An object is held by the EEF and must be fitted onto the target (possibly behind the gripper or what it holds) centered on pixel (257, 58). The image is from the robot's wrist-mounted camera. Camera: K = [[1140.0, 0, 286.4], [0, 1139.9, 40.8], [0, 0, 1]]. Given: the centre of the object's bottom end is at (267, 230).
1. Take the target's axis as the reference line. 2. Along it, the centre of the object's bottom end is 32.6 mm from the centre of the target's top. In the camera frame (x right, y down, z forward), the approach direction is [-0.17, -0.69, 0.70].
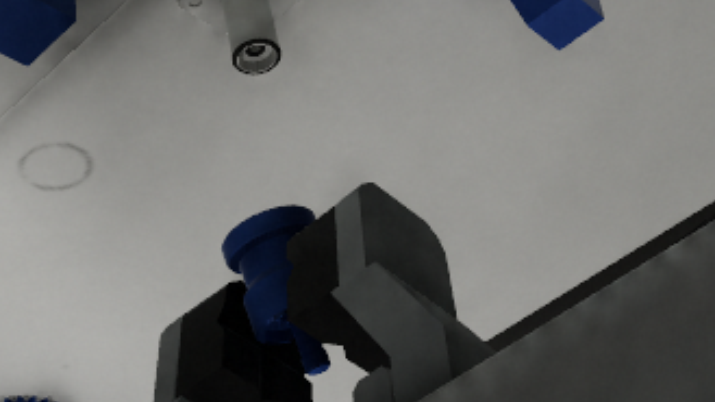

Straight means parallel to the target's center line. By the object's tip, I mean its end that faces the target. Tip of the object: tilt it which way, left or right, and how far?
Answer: 10° to the right
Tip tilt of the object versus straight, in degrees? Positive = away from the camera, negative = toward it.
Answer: -12°
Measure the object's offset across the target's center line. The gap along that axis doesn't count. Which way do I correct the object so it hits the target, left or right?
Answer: right
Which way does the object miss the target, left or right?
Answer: left
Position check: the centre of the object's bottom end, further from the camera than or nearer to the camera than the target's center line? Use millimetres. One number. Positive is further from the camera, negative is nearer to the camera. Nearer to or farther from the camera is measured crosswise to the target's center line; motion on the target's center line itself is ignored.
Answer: 3.0
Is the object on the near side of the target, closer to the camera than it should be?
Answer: No
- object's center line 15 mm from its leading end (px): (302, 321)
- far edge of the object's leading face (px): (270, 250)
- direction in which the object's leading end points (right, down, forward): [-0.35, -0.77, 0.53]
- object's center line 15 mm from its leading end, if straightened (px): (283, 316)
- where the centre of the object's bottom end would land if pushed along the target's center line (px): (237, 74)
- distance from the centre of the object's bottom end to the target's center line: 4.8 mm
